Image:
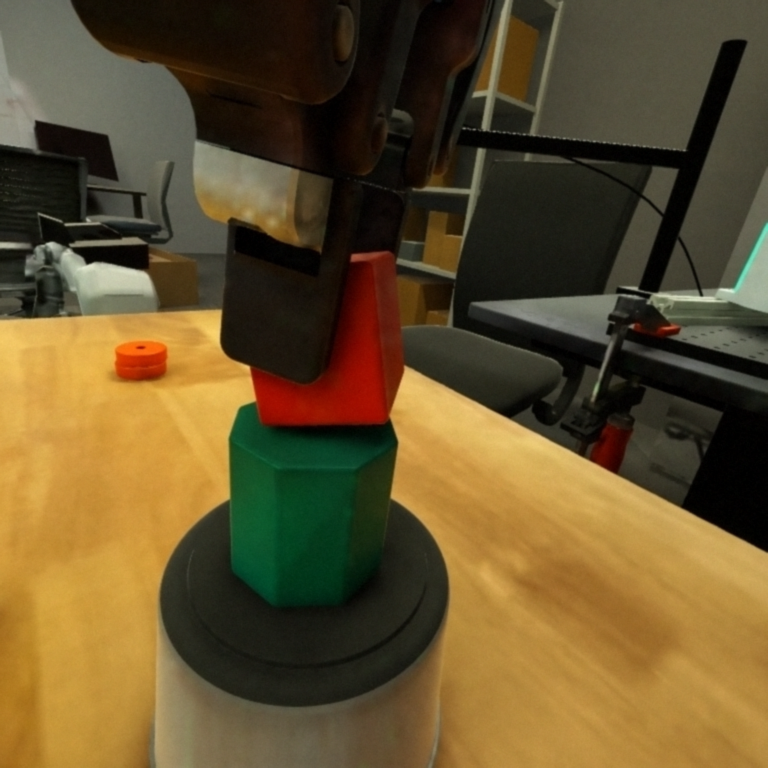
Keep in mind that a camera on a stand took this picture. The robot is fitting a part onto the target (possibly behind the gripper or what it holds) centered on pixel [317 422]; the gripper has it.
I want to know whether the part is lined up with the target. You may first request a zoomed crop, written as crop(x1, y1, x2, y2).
crop(130, 180, 500, 550)
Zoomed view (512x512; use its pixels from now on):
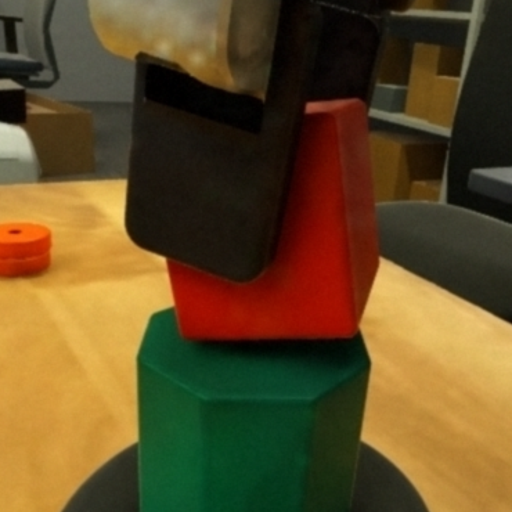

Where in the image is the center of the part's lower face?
(291, 301)

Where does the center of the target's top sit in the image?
(258, 335)

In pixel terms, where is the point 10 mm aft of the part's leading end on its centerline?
(284, 247)

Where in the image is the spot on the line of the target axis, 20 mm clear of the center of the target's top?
(265, 223)

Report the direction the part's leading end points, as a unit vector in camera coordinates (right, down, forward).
[0.09, 0.94, 0.33]

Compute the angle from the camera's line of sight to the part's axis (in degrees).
69

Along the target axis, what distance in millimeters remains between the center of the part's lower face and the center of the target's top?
4.0 mm

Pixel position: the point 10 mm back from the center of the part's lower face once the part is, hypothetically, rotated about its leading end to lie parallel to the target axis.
(296, 248)

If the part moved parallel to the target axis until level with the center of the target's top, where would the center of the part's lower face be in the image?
(290, 321)

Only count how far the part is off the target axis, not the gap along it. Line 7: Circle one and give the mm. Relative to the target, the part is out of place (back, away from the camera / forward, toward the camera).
Back, away from the camera, 6.3 mm

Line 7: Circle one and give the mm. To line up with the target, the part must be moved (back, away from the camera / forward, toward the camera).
Forward, toward the camera, 6.3 mm

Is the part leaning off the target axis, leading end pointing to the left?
No

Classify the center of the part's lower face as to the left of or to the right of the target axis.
Right

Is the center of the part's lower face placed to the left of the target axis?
No

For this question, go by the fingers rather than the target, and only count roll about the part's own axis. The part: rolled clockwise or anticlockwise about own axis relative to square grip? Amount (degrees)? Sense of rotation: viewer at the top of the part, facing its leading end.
7° anticlockwise

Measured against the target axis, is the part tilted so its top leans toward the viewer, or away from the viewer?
Away

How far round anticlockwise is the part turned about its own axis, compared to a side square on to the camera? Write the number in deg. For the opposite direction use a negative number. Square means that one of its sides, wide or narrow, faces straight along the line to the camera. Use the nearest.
-17
